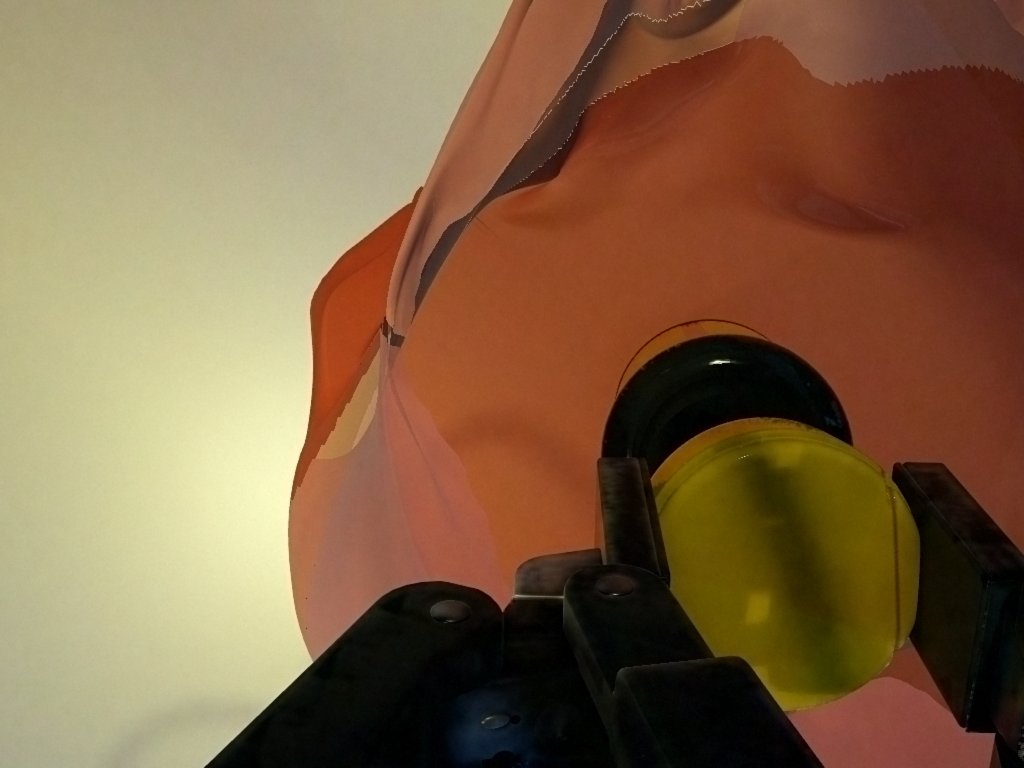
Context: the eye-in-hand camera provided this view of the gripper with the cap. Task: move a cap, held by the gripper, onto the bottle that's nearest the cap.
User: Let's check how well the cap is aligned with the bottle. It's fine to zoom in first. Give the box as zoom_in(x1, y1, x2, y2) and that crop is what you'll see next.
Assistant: zoom_in(520, 210, 990, 680)
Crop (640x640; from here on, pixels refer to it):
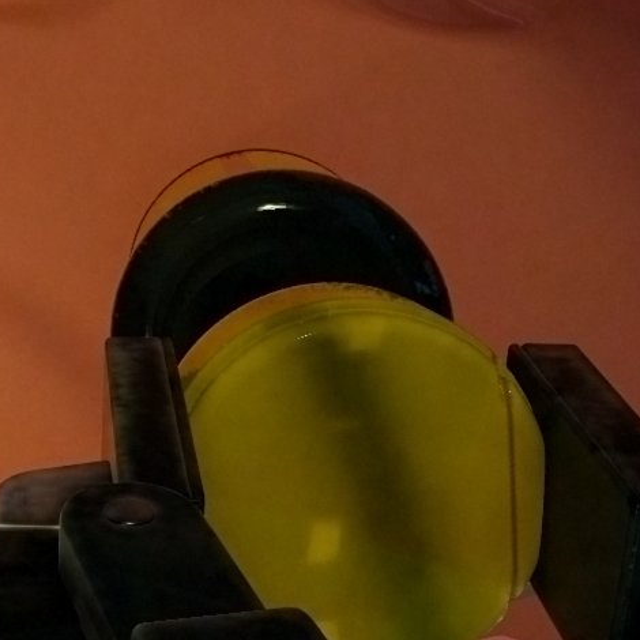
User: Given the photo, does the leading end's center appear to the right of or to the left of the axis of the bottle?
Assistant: Right
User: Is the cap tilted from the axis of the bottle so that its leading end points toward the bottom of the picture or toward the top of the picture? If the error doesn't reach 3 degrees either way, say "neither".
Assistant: neither
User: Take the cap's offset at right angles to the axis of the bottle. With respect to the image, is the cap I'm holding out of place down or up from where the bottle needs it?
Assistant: down
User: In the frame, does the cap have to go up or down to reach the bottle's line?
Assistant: It has to go up in the frame.
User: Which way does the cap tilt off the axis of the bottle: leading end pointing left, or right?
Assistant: Left
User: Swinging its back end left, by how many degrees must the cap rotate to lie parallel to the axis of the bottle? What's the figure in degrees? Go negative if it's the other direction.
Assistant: 6
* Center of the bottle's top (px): (293, 374)
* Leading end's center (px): (327, 456)
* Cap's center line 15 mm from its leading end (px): (357, 498)
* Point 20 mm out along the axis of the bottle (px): (305, 407)
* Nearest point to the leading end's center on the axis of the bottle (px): (309, 417)
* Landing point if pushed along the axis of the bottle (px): (309, 409)
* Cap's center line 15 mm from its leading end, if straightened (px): (341, 492)
